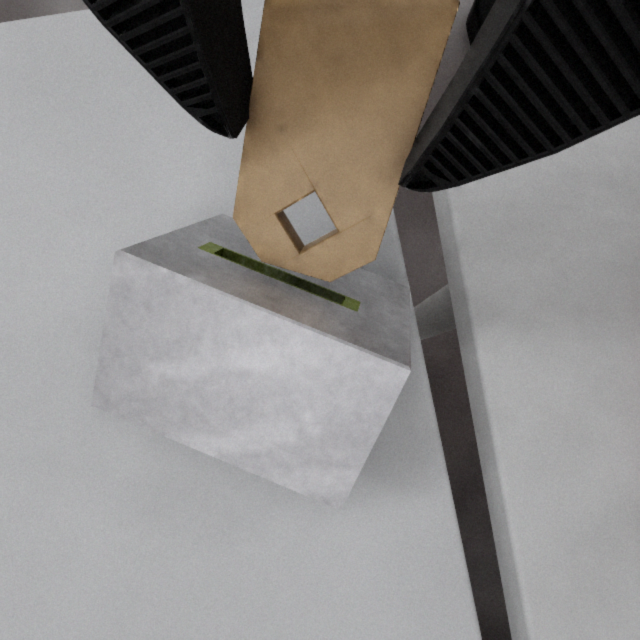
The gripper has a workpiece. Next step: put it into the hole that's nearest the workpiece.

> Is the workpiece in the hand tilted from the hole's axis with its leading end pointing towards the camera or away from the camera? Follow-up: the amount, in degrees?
5 degrees away
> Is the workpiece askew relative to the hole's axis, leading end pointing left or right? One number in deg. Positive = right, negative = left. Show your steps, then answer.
Leading end at [298, 268]
50 mm back along its center line: [351, 44]
If it were straight, that would be at [370, 53]
The difference has a component of 21.7 px left
At about 4.9 px/mm, that's 21.7 / 4.9 = 4.4 mm
Its rear end leans asin(4.4 / 50) = 5° that way, so its leading end points right
So: 5
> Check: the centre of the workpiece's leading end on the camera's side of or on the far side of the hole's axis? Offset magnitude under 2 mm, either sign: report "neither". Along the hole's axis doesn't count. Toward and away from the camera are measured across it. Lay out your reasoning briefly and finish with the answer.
Leading end at [298, 268], hole at [280, 275]
Gap along the axis ≈ 5.2 mm
Pushed straight in, it lands at [291, 286]
Its miss has a component of 6.7 px towards the camera
Scale that way ≈ 1.3 px/mm
Offset = 6.7 / 1.3 = 5.2 mm
So: camera's side
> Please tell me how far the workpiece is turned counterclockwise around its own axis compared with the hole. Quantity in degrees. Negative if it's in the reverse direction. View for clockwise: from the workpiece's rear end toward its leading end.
3
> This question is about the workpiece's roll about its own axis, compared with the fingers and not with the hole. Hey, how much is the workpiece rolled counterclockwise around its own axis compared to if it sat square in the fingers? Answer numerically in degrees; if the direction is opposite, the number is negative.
1
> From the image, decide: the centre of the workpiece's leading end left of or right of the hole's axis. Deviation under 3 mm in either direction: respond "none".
right
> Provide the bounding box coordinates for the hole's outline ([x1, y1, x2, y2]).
[213, 248, 345, 304]
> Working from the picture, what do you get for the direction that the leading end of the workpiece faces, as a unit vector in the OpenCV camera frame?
[-0.24, 0.84, 0.49]
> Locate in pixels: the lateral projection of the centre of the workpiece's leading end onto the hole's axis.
[286, 257]
